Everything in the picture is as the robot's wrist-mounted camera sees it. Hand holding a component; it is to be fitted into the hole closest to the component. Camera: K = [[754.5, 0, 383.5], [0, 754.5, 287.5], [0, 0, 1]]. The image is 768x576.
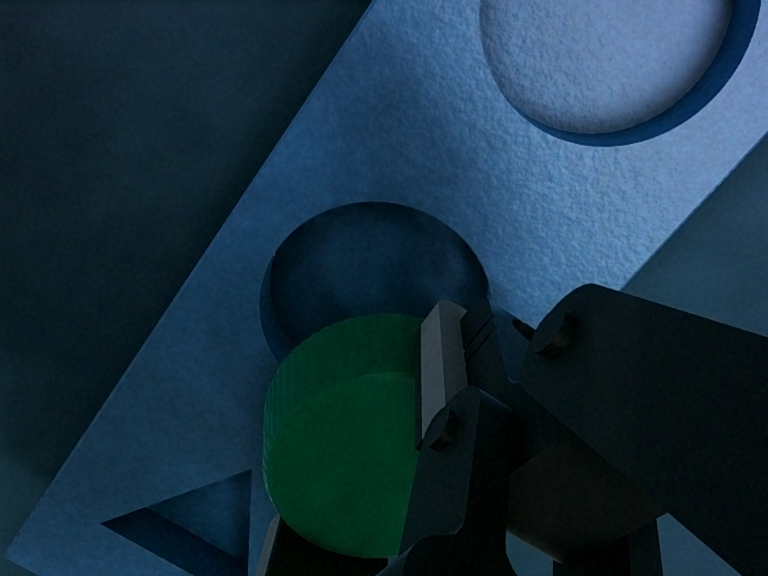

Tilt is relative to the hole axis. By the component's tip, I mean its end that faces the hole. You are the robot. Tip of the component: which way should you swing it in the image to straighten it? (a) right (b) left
a
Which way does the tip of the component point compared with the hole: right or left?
Left
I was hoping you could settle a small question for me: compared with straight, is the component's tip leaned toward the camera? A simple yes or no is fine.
Yes
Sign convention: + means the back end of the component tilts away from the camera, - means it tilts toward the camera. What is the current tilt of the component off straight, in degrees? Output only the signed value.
+4.3
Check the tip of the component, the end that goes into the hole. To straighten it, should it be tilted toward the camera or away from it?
Away from it
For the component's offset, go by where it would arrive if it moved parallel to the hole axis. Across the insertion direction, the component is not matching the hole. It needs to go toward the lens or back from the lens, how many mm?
Toward the lens, 16.7 mm.
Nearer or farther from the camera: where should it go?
nearer
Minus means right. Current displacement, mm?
-2.6 mm
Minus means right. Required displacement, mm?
2.6 mm
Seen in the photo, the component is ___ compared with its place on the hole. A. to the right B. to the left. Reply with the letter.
A
